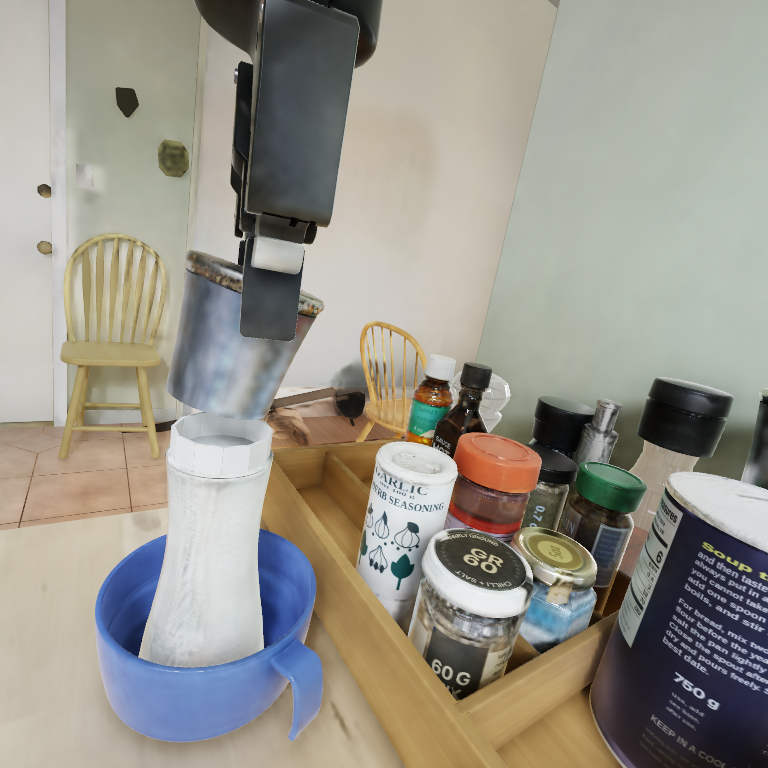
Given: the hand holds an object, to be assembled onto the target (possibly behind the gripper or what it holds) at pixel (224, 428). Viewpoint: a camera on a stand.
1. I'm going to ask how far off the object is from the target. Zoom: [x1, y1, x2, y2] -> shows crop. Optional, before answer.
[120, 270, 320, 470]
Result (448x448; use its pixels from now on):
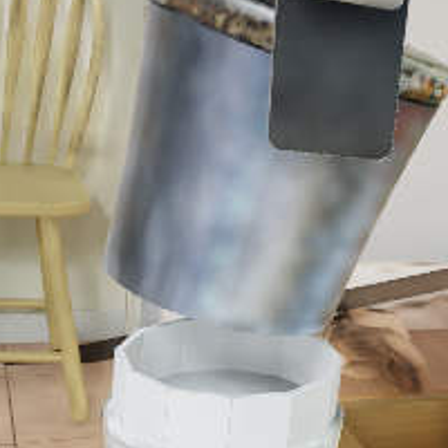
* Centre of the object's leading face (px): (221, 289)
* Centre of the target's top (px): (233, 353)
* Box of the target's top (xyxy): [114, 316, 341, 399]
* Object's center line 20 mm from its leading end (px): (250, 203)
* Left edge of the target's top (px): (115, 348)
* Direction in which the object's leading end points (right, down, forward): [-0.37, 0.92, 0.15]
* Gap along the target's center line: 8.9 mm
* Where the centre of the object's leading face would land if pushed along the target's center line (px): (218, 327)
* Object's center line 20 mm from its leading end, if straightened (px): (229, 200)

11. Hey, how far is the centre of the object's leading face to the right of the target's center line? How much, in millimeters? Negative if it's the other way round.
-3.5

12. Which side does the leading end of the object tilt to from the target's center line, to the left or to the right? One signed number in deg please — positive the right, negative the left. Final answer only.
-12.3

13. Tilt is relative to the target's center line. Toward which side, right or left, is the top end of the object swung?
right

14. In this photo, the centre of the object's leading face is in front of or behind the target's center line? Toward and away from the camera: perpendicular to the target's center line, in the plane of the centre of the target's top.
Behind

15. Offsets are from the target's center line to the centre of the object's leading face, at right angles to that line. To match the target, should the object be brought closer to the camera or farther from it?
Closer
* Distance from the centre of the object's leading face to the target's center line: 15.1 mm
